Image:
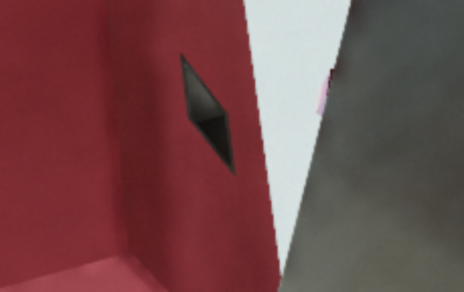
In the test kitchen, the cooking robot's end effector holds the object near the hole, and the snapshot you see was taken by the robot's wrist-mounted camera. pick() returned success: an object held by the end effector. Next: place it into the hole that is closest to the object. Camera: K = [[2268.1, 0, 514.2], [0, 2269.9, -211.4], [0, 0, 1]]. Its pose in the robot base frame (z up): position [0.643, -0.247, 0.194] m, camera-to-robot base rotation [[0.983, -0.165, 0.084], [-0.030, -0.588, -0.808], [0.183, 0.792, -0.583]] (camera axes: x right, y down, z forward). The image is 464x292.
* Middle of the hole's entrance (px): [208, 115]
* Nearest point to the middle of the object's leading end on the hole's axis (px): [322, 83]
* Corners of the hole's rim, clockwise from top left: [185, 63], [224, 114], [231, 166], [191, 117]
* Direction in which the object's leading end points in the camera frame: [-0.86, 0.28, 0.42]
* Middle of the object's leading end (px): [329, 112]
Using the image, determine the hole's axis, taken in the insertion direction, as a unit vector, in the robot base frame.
[-0.98, -0.20, 0.00]
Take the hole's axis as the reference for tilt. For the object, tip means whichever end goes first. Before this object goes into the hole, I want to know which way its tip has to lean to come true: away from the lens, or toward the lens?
Toward the lens
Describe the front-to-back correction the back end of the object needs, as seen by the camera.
Leaning away from the camera
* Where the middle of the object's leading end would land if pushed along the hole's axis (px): [215, 144]
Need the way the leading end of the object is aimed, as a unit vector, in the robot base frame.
[-0.86, -0.48, -0.18]
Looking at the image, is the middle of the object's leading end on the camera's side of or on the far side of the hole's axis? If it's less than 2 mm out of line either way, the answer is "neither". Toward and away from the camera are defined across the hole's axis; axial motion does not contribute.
neither
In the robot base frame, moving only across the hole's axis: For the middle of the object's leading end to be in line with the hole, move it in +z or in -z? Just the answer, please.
-z
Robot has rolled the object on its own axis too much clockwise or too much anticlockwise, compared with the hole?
clockwise
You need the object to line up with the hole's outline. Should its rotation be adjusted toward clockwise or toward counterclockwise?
It should be adjusted toward counterclockwise.
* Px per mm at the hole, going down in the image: 13.9
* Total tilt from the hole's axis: 20°
